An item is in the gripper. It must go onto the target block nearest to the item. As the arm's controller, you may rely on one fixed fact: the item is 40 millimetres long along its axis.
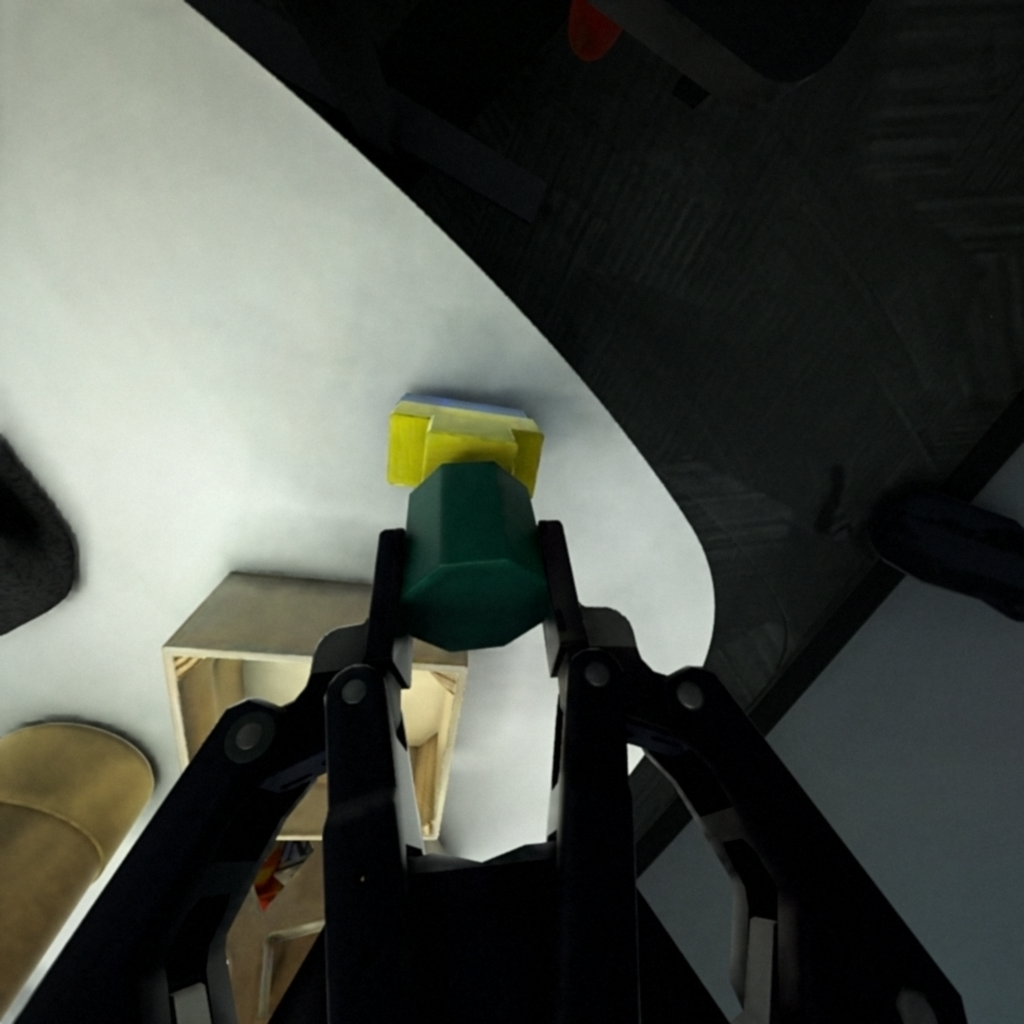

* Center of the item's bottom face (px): [469, 508]
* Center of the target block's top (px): [467, 480]
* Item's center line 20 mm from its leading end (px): [472, 553]
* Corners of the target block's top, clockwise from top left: [426, 429], [520, 443], [504, 525], [416, 515]
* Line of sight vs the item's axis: 41°
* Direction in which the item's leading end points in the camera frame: [-0.11, -0.66, 0.75]
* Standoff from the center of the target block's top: 8.8 mm
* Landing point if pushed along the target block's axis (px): [469, 498]
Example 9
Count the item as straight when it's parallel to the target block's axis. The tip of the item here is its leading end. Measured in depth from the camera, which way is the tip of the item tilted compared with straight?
Toward the camera
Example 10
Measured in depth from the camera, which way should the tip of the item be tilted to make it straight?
Away from the camera
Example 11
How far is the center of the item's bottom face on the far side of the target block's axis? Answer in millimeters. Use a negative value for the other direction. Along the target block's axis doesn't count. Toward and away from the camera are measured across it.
6.7
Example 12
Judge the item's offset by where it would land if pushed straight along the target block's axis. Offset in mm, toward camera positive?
-6.7 mm
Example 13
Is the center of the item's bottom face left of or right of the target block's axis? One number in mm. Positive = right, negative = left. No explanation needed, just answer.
0.4
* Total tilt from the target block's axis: 18°
